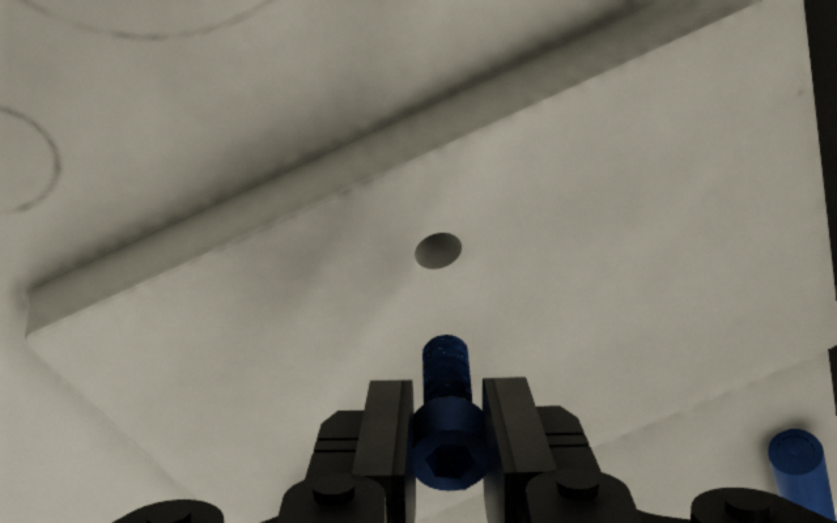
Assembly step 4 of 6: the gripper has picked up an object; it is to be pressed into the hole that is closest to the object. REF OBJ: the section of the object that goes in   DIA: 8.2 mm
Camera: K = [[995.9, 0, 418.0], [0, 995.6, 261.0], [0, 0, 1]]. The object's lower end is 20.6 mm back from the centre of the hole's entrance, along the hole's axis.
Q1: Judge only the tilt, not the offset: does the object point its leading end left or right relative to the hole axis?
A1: Right

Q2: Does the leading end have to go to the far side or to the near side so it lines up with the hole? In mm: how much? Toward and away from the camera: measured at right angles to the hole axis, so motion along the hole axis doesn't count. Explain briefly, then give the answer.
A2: Leading end at (445, 351), hole at (438, 251)
Gap along the axis ≈ 20.6 mm
Pushed straight in, it lands at (420, 273)
Its miss has a component of 15.4 px to the far side
Scale that way ≈ 3.72 px/mm
Offset = 15.4 / 3.72 = 4.1 mm
Final answer: 4.1 mm to the near side

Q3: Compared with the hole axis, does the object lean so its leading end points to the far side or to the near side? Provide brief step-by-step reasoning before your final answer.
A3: If it were straight, the object would be seen about 50° from end-on
It's seen about 36° from end-on
Its tail end leans 50 - 36 = 14° to the near side, so its leading end points to the far side
Final answer: Far side

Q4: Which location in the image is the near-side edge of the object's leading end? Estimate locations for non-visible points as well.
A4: (439, 333)

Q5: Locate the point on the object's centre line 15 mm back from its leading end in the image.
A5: (447, 405)

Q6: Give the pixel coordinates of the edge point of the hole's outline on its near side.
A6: (433, 235)

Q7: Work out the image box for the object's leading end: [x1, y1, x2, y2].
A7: [422, 333, 467, 369]

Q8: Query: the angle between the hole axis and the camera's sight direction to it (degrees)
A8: 44

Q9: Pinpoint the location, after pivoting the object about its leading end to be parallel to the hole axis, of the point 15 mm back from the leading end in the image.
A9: (466, 416)

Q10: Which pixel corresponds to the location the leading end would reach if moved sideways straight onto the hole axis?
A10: (465, 328)
